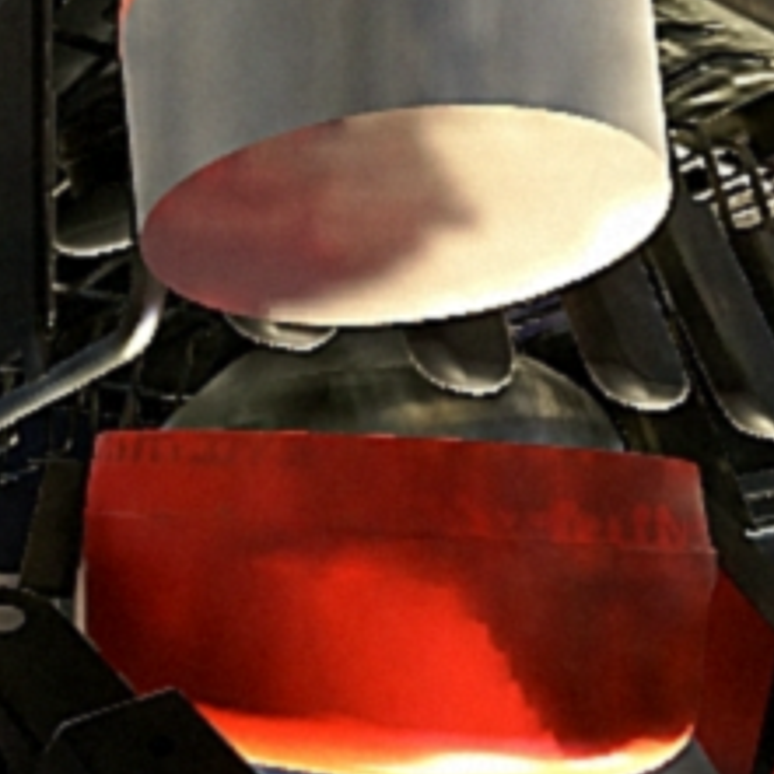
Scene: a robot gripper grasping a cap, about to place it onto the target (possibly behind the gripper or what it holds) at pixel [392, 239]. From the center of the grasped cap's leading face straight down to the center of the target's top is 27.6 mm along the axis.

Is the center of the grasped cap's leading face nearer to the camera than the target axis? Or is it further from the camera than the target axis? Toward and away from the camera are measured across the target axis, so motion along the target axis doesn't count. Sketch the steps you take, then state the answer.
Leading end at (379, 450), target at (392, 239)
Gap along the axis ≈ 27.6 mm
Pushed straight on, it lands at (362, 250)
Its miss has a component of 8.1 px further from the camera
Scale that way ≈ 3.03 px/mm
Offset = 8.1 / 3.03 = 2.7 mm
Answer: Further
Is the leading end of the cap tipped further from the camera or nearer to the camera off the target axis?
Nearer
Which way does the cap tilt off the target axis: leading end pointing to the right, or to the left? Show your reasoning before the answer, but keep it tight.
Leading end at (379, 450)
30 mm back along its center line: (371, 691)
If it were straight, that would be at (401, 695)
The difference has a component of 30.0 px to the left
At about 8.46 px/mm, that's 30.0 / 8.46 = 3.5 mm
Its tail end leans asin(3.5 / 30) = 7° that way, so its leading end points to the right
Answer: Right
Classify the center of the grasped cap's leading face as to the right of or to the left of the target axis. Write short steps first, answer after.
Leading end at (379, 450), target at (392, 239)
Gap along the axis ≈ 27.6 mm
Pushed straight on, it lands at (362, 250)
Its miss has a component of 30.4 px to the left
Scale that way ≈ 7.76 px/mm
Offset = 30.4 / 7.76 = 3.9 mm
Answer: Left
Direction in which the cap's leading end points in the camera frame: [0.06, -0.99, 0.10]
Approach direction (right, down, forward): [-0.01, -0.95, 0.32]
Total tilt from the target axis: 13°
